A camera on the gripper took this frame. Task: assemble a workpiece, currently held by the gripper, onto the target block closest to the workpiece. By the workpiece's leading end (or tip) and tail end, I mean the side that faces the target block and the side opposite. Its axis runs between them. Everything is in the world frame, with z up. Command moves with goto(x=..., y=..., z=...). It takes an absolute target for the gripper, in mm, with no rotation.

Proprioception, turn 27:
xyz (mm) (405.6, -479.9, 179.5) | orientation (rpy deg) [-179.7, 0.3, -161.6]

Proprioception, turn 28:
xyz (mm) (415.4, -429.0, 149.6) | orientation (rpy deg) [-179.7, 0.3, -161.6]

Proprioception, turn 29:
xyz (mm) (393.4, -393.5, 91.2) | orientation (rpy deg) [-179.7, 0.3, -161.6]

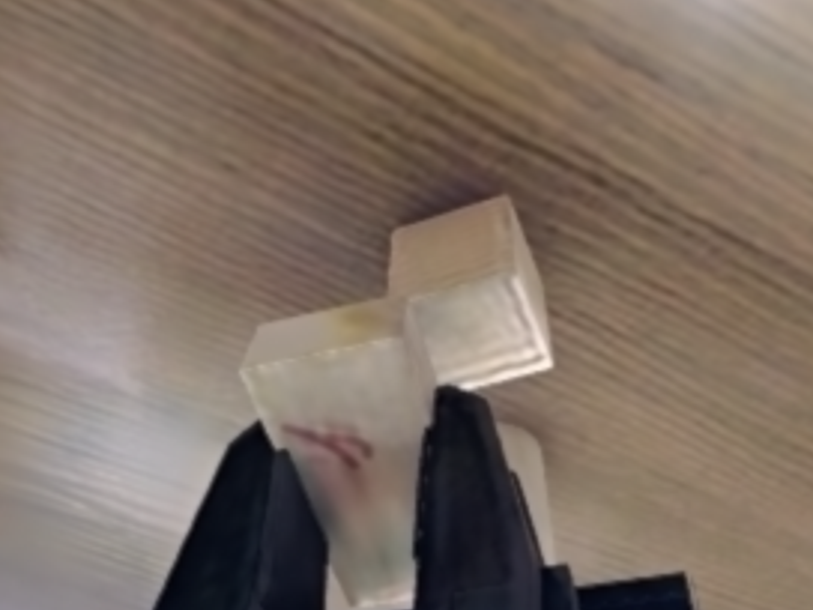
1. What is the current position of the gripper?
(393.4, -393.5, 91.2)
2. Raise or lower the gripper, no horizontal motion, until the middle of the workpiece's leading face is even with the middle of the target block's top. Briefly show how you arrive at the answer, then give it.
Now at (393.4, -393.5, 91.2)
Move by (0.0, 0.0, -21.9)
x: 393.4 + 0.0 = 393.4
y: -393.5 + 0.0 = -393.5
z: 91.2 - 21.9 = 69.3
Final answer: goto(x=393.4, y=-393.5, z=69.3)
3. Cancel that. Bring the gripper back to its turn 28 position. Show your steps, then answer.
Now at (393.4, -393.5, 91.2)
Move by (22.0, -35.5, 58.4)
x: 393.4 + 22.0 = 415.4
y: -393.5 - 35.5 = -429.0
z: 91.2 + 58.4 = 149.6
Final answer: goto(x=415.4, y=-429.0, z=149.6)
